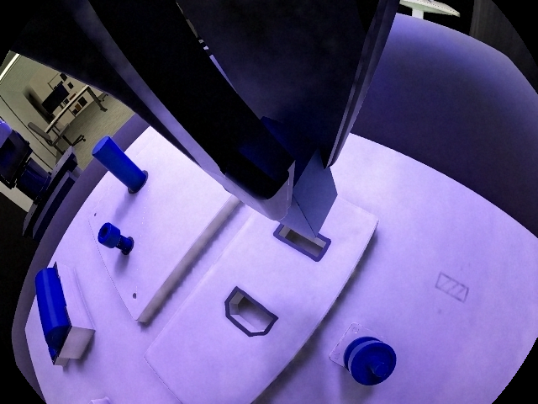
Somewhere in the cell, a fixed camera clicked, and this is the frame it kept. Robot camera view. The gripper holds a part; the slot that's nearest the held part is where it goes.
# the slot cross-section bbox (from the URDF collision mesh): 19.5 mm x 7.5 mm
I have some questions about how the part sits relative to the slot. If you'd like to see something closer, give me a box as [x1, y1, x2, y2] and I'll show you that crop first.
[220, 160, 380, 320]
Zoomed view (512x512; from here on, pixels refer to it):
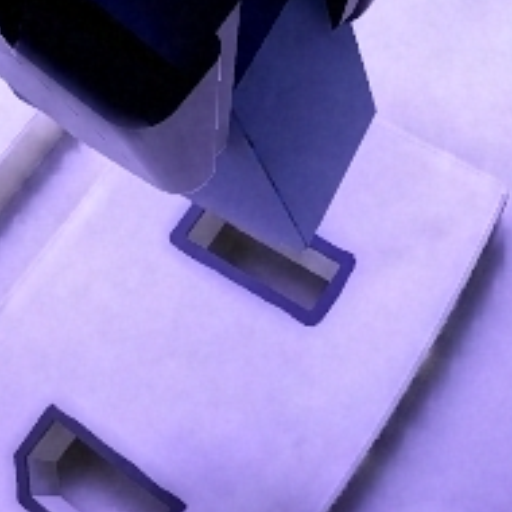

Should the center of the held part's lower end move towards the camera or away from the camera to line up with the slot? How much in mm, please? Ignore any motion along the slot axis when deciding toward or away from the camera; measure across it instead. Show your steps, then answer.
Leading end at (194,155), slot at (261,249)
Gap along the axis ≈ 34.8 mm
Pushed straight in, it lands at (242,287)
Its miss has a component of 30.9 px towards the camera
Scale that way ≈ 7.48 px/mm
Offset = 30.9 / 7.48 = 4.1 mm
Final answer: away, 4.1 mm

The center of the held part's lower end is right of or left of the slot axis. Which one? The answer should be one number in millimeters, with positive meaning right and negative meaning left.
-3.6

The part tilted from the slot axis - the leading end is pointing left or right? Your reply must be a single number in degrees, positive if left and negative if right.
+6

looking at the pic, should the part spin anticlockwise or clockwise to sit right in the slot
clockwise

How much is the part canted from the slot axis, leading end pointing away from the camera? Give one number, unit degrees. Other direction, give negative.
+12

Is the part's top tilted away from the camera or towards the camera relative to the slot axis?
towards
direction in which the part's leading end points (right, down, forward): [0.08, 0.35, 0.94]
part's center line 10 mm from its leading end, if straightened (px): (167,81)
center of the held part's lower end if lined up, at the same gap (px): (226,99)
